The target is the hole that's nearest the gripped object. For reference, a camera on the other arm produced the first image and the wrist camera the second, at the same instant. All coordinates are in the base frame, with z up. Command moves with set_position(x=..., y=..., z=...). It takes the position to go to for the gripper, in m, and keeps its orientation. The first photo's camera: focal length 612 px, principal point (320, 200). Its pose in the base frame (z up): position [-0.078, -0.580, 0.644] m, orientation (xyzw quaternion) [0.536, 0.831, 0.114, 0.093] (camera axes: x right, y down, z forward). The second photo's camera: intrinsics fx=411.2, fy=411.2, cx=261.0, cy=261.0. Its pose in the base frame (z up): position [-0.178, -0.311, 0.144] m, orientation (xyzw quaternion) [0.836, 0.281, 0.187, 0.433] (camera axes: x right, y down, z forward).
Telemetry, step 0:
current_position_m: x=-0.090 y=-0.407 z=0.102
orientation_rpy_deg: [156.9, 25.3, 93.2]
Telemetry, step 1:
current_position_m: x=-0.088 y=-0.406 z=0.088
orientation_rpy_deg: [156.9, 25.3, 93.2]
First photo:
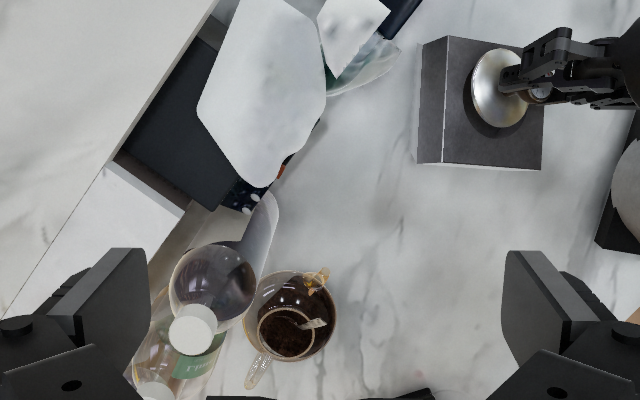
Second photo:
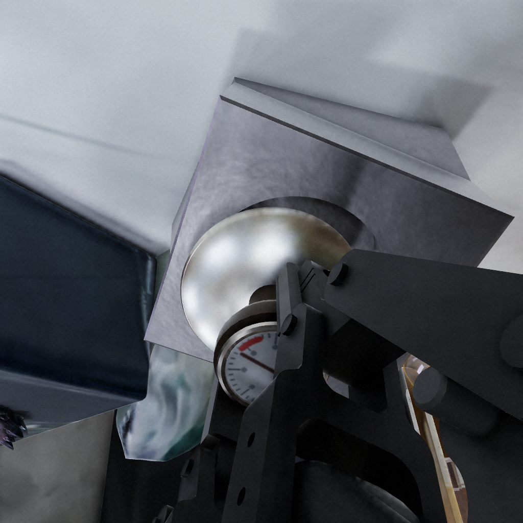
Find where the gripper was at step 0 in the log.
x=-0.090 y=-0.407 z=0.102

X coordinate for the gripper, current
-0.088 m
